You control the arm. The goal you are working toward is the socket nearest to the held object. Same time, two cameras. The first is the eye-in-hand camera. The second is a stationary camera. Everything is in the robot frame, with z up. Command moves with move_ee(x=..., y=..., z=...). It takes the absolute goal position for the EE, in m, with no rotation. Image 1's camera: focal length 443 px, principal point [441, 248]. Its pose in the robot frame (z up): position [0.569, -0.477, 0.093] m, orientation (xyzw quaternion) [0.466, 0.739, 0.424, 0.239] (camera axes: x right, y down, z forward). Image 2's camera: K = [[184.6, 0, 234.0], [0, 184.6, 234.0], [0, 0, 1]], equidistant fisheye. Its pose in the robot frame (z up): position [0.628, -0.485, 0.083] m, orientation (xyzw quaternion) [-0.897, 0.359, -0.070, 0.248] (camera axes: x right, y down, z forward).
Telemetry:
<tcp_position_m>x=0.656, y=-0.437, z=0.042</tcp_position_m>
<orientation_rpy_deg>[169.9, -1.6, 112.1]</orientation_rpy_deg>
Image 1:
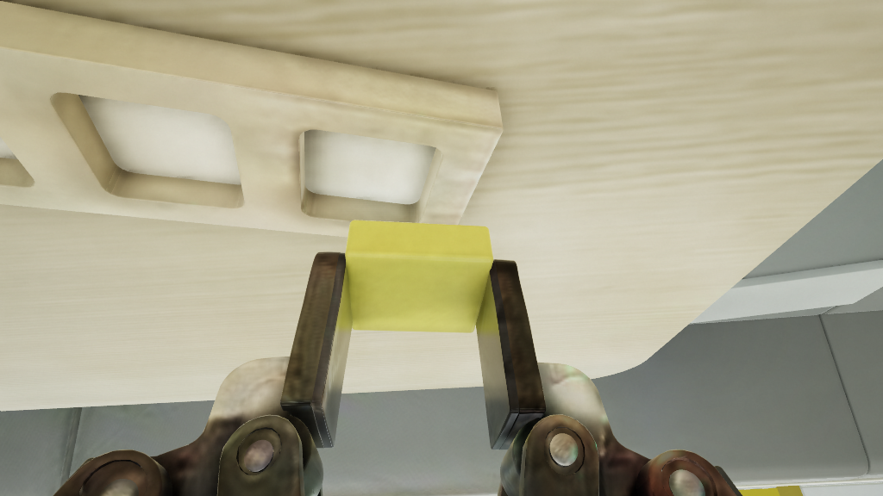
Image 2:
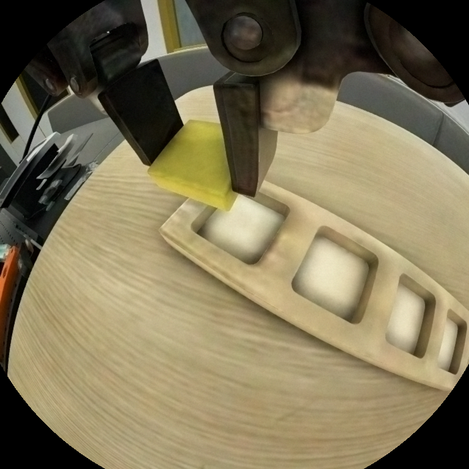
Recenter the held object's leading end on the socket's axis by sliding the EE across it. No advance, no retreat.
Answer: move_ee(x=0.660, y=-0.450, z=0.042)
